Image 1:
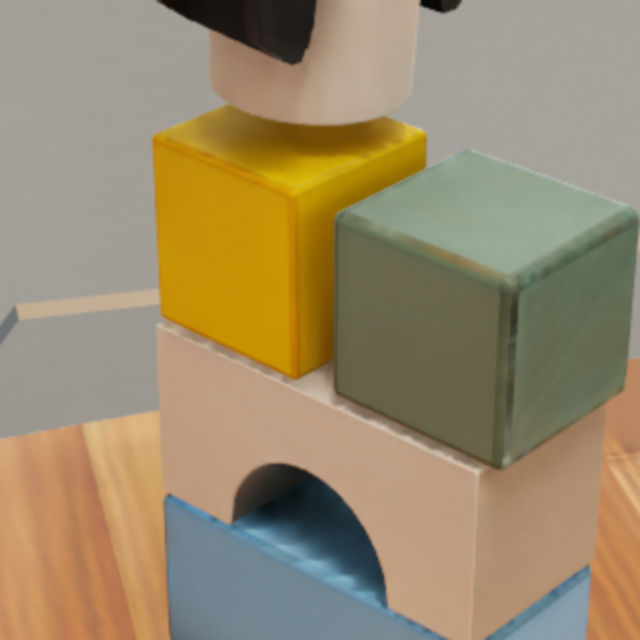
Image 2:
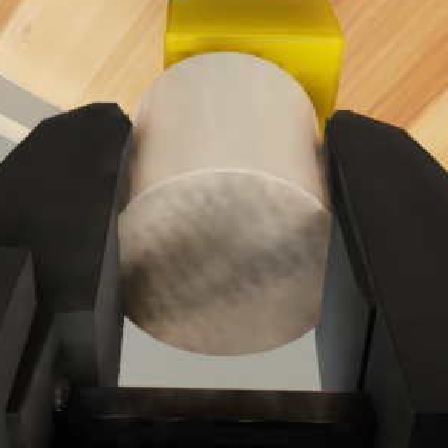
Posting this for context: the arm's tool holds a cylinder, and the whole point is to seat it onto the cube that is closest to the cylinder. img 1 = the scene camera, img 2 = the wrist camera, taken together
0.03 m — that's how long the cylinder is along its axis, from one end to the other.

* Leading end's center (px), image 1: (310, 83)
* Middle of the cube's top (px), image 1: (290, 130)
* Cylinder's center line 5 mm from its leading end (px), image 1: (312, 50)
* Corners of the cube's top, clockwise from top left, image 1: (147, 131), (287, 76), (431, 128), (293, 189)
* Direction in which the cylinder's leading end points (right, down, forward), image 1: [-0.08, 0.85, 0.52]
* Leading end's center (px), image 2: (224, 134)
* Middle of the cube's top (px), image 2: (249, 114)
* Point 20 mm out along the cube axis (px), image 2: (257, 195)
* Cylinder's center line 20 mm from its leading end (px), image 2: (224, 217)
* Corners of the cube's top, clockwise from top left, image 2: (161, 34), (348, 39), (326, 184), (161, 180)
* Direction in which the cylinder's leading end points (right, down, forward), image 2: [0.01, -0.46, 0.89]
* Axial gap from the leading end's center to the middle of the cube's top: 6 mm
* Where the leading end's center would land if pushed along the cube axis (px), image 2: (223, 114)
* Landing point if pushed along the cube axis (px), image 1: (310, 121)

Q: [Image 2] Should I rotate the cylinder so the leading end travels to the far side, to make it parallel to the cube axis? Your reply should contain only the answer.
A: No

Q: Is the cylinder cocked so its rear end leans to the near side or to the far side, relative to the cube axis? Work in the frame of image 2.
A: Near side

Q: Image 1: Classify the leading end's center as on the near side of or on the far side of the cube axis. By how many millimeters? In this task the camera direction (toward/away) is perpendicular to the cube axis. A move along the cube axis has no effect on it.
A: Far side, 3 mm

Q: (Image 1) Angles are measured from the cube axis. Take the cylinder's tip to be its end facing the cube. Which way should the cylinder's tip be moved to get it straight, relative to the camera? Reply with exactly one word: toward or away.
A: toward

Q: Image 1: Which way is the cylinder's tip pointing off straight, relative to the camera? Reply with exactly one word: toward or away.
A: away
